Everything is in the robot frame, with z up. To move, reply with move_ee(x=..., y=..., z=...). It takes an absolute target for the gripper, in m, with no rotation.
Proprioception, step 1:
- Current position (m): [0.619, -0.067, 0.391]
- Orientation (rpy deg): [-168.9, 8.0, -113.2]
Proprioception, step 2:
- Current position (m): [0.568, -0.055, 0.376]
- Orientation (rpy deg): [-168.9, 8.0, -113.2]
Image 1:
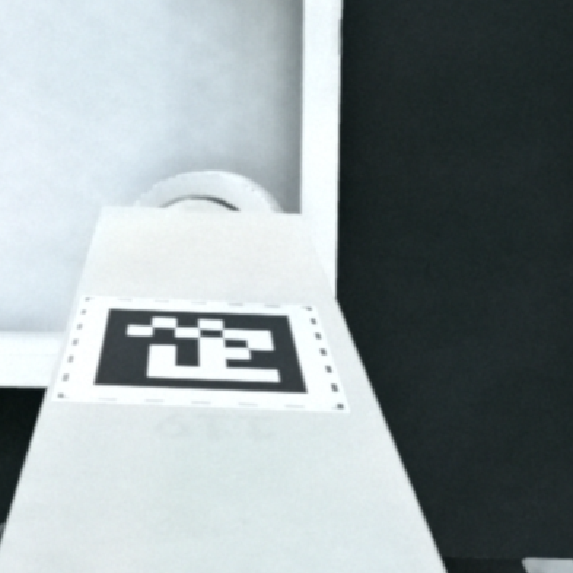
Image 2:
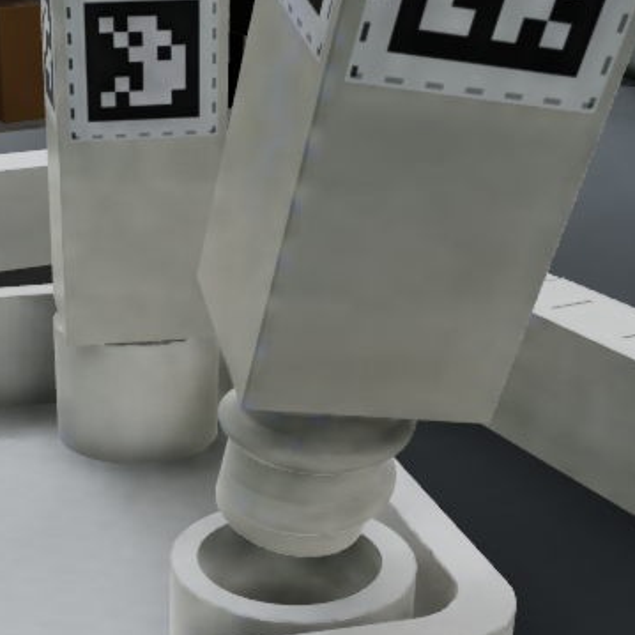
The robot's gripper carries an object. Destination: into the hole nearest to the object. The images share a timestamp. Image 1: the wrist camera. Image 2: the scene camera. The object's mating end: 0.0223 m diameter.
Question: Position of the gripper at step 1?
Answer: [0.619, -0.067, 0.391]
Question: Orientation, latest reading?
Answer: [-168.9, 8.0, -113.2]
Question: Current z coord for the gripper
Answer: 0.376
